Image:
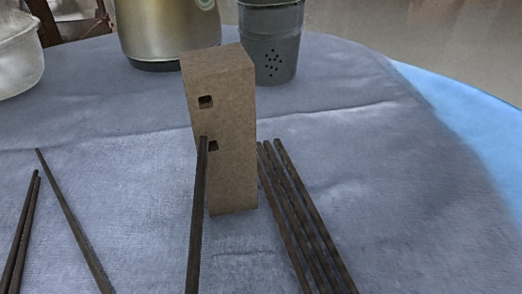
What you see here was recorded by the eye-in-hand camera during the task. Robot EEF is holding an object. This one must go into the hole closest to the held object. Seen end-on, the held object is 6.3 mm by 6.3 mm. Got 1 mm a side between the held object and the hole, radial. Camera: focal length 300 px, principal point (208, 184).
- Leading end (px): (203, 137)
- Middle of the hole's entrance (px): (212, 146)
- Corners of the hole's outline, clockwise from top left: (204, 142), (217, 139), (218, 149), (206, 152)
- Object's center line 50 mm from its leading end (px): (198, 206)
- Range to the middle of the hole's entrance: 19.9 cm
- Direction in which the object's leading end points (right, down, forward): [0.05, -0.83, 0.56]
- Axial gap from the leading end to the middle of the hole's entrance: 3.1 mm
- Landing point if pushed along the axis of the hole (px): (203, 135)
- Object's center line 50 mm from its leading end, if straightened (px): (215, 192)
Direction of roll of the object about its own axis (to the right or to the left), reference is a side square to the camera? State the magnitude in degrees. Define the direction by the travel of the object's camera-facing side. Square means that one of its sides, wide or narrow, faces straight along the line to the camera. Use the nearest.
Unclear from this view: probably between 14° left and 16° right. I'd look again from closer, or from another side.
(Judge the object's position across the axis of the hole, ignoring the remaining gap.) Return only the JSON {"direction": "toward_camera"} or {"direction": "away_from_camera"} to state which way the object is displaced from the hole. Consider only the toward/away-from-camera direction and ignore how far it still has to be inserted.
{"direction": "toward_camera"}
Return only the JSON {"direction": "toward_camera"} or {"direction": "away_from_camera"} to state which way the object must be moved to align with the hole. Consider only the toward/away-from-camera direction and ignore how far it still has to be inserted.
{"direction": "away_from_camera"}
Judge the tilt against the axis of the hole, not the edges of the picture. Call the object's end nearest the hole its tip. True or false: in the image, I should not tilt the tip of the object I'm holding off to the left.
False
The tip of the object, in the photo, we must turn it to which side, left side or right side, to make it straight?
left
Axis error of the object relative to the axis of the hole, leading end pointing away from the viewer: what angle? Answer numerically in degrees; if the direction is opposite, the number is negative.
-11
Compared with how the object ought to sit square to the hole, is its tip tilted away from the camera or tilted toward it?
Toward it
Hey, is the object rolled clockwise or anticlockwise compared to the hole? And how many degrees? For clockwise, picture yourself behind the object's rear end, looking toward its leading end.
Hard to tell from this view: somewhere between 28° clockwise and 2° anticlockwise. A closer look or another angle would help.
